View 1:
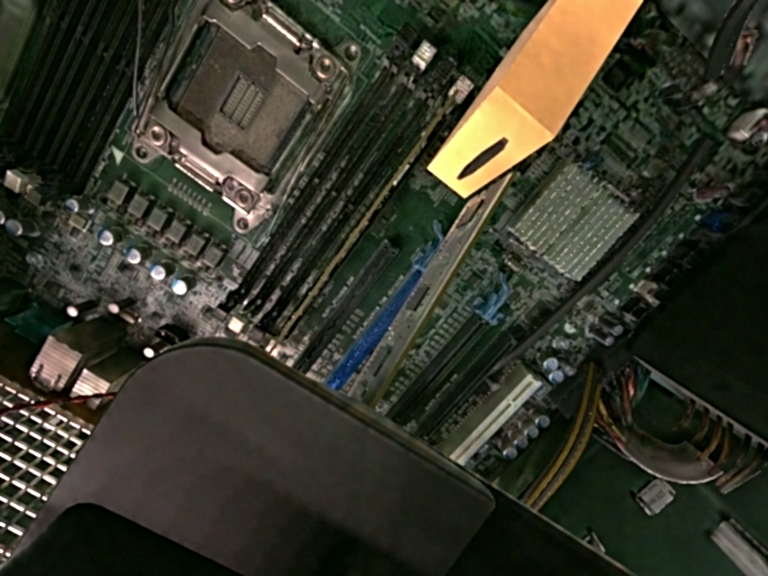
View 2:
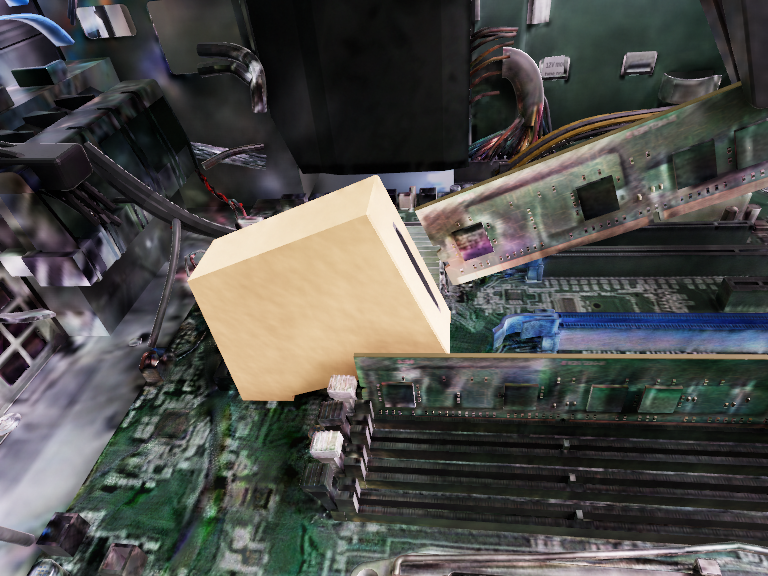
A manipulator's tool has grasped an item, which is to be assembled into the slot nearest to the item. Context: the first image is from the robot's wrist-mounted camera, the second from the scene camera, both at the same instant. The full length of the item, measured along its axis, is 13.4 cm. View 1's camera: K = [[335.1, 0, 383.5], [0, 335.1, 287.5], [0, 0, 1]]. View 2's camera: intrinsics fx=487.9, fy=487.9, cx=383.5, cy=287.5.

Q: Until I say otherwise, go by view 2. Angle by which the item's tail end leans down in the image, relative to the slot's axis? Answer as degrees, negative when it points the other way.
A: -1

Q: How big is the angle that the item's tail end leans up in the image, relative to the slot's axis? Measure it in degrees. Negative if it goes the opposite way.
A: 1

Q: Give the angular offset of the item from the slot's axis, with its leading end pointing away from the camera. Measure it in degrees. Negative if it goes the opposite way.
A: -1

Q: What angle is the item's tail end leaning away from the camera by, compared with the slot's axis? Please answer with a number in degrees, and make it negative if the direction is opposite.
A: 1

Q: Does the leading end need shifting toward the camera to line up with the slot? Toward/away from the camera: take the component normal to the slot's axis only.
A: Yes

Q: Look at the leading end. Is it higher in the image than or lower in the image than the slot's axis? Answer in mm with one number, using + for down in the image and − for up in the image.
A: -4.6

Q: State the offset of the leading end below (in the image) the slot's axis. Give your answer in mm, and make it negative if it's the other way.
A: -4.6
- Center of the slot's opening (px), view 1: (478, 162)
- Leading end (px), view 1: (490, 188)
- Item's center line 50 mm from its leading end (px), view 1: (417, 306)
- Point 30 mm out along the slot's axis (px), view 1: (432, 229)
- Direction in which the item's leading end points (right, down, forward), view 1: [0.53, -0.83, 0.15]
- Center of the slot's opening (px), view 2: (418, 270)
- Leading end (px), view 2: (434, 249)
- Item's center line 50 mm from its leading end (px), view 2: (604, 189)
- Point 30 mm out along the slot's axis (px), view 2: (518, 238)
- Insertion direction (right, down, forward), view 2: [-0.89, 0.27, 0.36]
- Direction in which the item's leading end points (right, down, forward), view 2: [-0.89, 0.30, 0.34]
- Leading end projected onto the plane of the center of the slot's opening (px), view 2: (420, 253)
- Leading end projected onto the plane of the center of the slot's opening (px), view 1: (496, 178)

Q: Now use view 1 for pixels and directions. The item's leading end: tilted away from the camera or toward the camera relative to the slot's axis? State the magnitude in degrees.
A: 0 degrees
